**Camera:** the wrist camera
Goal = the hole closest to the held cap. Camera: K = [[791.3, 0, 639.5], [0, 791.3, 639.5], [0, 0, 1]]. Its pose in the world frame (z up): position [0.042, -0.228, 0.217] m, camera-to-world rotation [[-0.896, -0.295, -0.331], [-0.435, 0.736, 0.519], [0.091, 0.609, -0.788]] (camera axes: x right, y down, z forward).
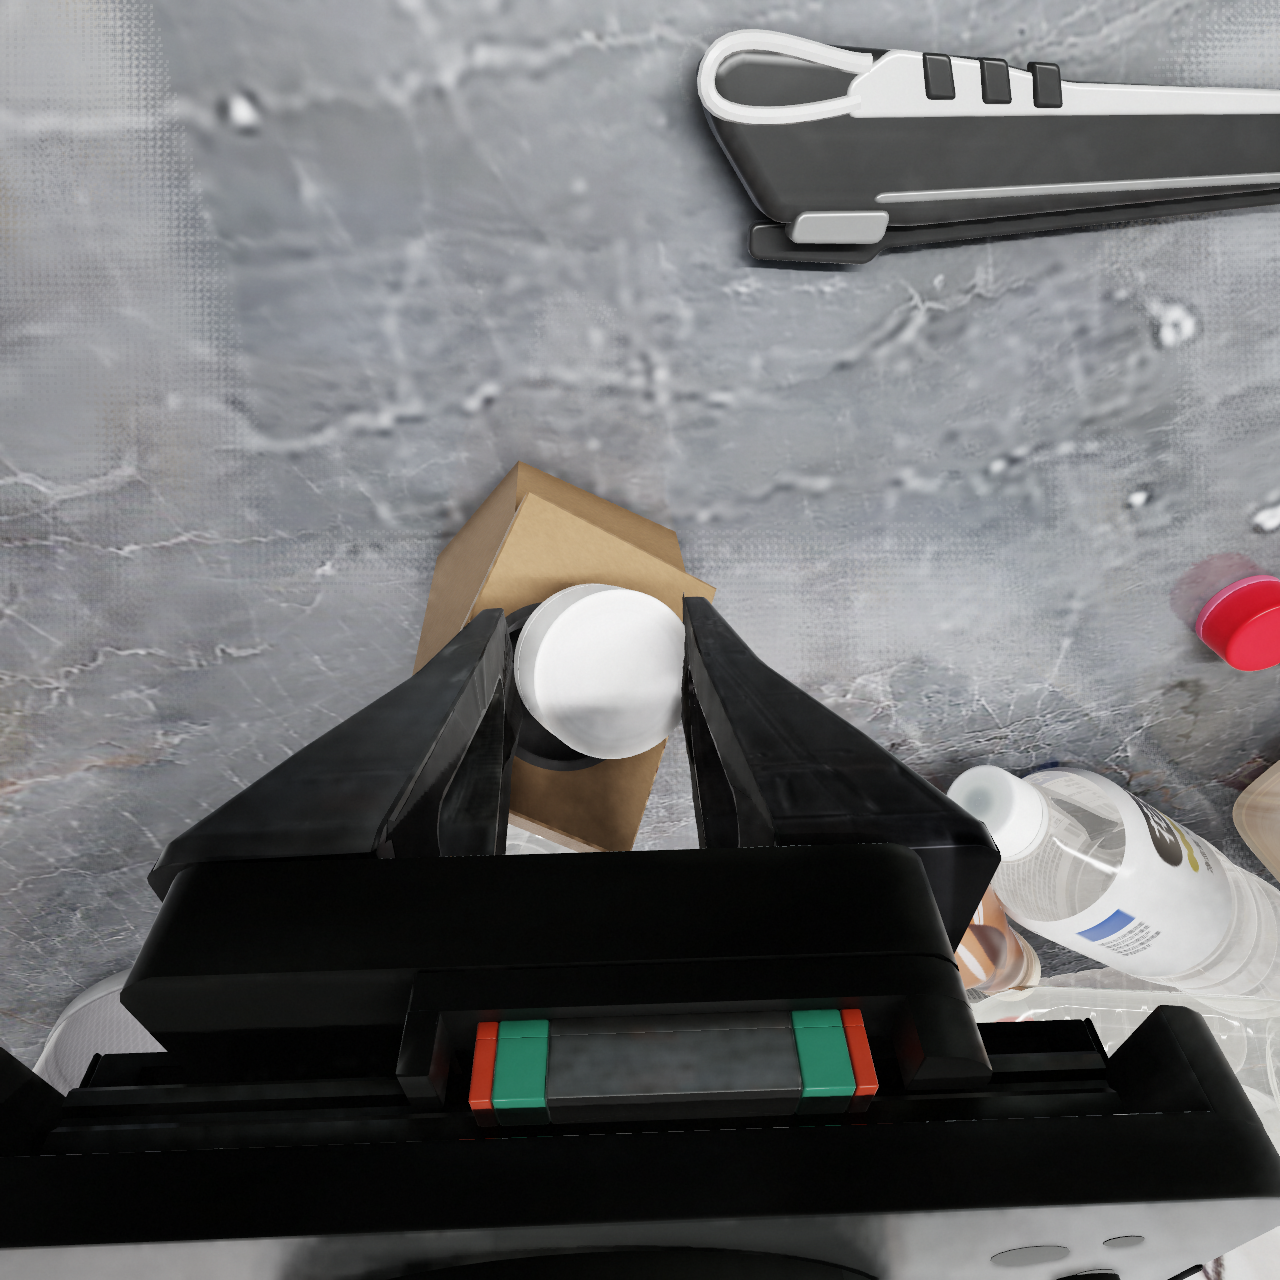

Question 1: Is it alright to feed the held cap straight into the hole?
Not yet. Swing the held cap's back end 23° toward the top of the picture, pivoting on its leading end. Then guide it straight in.
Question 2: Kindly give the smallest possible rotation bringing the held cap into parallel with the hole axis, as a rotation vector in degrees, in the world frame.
[23, 3, 3]
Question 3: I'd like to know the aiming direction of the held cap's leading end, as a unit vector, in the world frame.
[0.03, 0.55, -0.83]
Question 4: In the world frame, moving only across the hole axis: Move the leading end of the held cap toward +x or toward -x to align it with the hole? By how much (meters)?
+x, 0.0002 m
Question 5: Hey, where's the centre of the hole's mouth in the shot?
(562, 683)
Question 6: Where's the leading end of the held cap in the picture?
(591, 662)
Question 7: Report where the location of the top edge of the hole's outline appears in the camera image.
(564, 611)
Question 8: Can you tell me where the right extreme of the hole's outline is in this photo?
(633, 690)
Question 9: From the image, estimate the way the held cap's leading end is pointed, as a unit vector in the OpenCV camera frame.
[-0.34, -0.11, 0.93]
